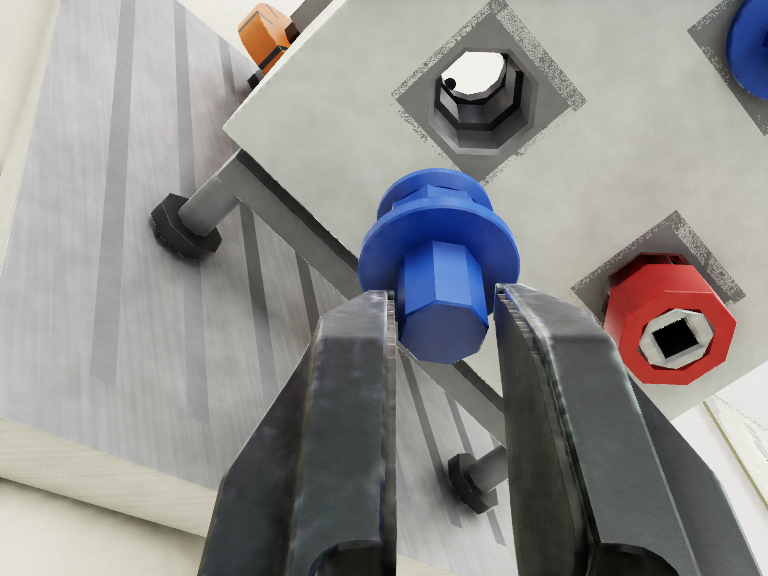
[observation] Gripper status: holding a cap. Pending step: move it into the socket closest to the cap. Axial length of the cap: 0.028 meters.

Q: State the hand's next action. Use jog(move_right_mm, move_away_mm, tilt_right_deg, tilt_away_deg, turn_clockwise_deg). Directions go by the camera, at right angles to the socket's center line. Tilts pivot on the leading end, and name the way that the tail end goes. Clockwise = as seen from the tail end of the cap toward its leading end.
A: jog(11.4, -5.9, 1, -13, 0)

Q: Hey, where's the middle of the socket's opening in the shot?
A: (483, 102)

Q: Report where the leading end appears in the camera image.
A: (434, 210)

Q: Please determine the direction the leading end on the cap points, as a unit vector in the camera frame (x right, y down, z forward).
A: [0.01, -0.65, 0.76]

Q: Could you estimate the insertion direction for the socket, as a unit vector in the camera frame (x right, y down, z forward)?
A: [0.04, -0.46, 0.89]

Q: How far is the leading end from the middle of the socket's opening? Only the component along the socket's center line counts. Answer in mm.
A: Hard to tell from nearly end-on: roughly 30 to 46 mm. A side view would settle it.

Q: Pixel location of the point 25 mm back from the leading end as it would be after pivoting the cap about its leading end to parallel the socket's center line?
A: (437, 283)

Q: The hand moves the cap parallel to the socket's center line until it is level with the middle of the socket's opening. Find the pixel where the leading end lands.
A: (430, 142)

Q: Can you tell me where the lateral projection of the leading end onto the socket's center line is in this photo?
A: (501, 161)
